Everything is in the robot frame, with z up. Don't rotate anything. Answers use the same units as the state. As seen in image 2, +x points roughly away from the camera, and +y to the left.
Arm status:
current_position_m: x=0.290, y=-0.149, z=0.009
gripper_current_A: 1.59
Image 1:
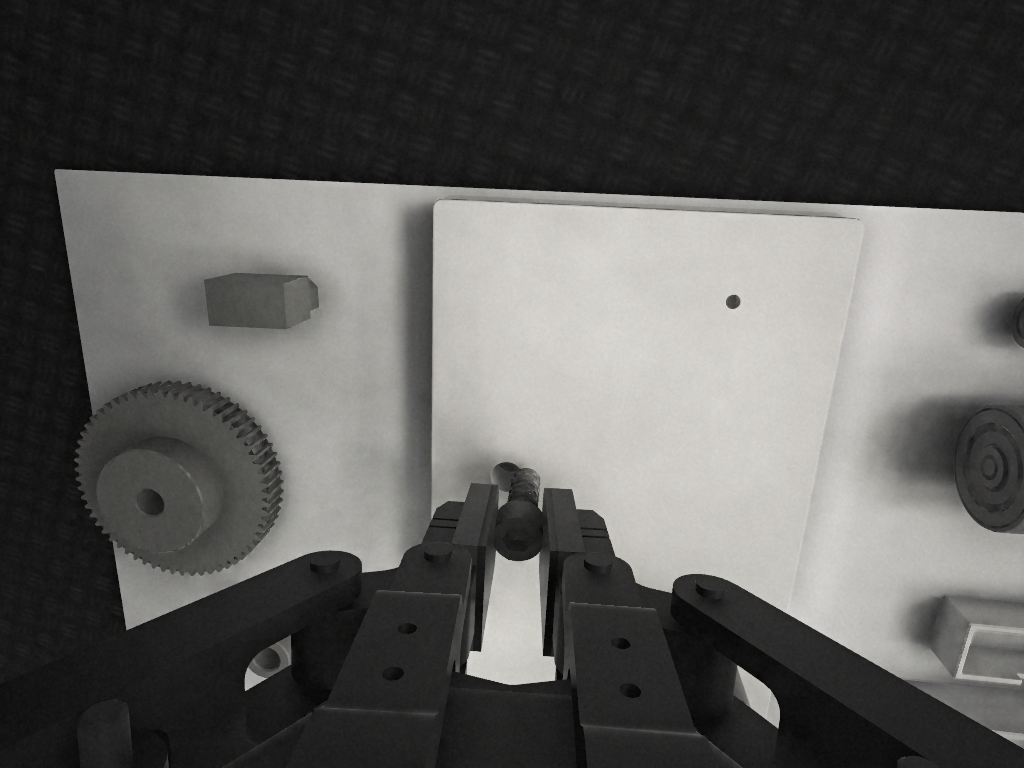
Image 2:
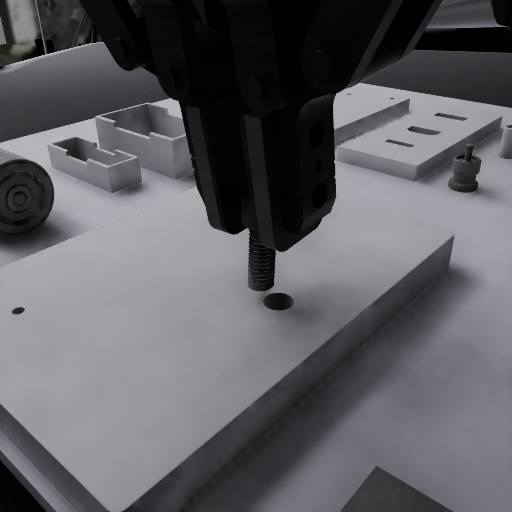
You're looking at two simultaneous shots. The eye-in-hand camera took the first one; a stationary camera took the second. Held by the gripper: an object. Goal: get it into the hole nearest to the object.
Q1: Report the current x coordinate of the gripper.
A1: 0.290 m

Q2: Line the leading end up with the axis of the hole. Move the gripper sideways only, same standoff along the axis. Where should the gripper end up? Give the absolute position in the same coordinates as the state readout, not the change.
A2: x=0.287, y=-0.154, z=0.009

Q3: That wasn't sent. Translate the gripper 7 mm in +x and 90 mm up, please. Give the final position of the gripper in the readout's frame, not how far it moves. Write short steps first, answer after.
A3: Now at x=0.290, y=-0.149, z=0.009
Move by x=0.007, y=0.000, z=0.090
x: 0.290 + 0.007 = 0.297
y: -0.149 + 0.000 = -0.149
z: 0.009 + 0.090 = 0.099
Answer: x=0.297, y=-0.149, z=0.099
